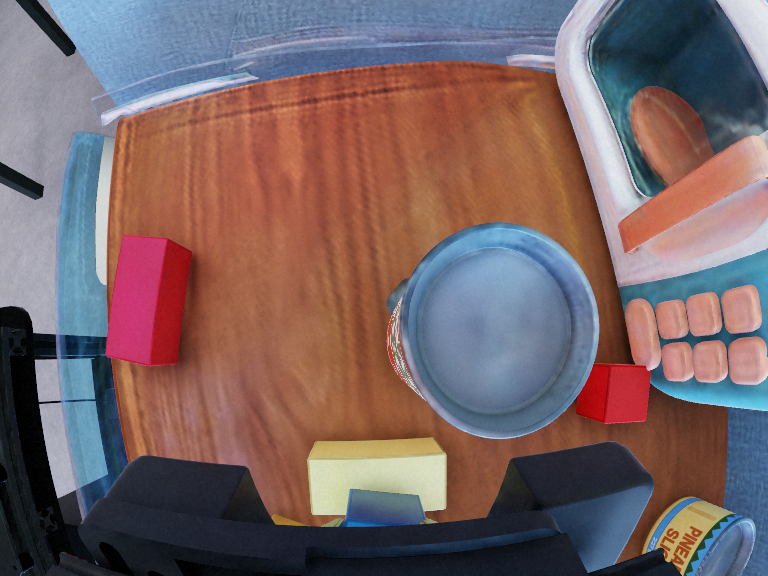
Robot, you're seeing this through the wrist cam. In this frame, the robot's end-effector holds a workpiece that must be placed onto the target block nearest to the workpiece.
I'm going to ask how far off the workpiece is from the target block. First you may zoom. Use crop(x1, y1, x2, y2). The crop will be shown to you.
crop(240, 326, 490, 576)
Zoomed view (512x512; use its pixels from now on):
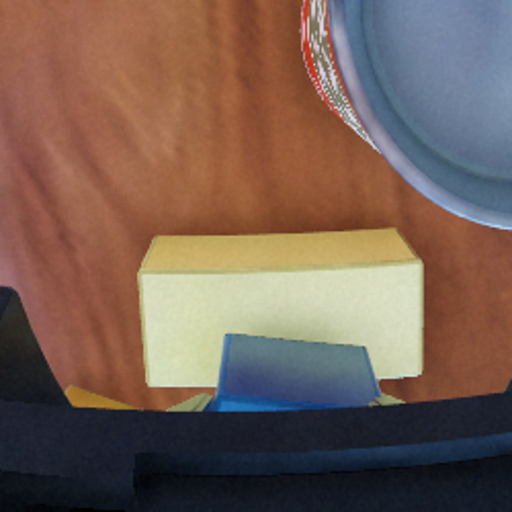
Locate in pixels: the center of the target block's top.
[283, 329]
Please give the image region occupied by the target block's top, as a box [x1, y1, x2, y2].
[136, 258, 423, 388]
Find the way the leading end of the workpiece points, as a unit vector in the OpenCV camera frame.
[-0.03, 0.09, 1.00]
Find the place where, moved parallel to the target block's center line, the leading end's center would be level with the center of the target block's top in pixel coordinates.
[285, 383]
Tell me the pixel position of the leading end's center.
[287, 400]
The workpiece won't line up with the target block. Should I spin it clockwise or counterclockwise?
Spin it 9° counterclockwise.
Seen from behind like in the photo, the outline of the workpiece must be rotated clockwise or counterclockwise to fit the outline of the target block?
counterclockwise
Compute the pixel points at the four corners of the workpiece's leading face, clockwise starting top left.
[224, 329], [368, 344], [346, 462], [209, 449]
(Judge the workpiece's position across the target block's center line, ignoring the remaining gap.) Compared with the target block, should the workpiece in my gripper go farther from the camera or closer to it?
It should go closer to the camera.
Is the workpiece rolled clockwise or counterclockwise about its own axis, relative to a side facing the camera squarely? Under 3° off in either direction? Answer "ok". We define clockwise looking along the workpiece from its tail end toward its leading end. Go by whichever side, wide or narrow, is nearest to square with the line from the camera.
clockwise
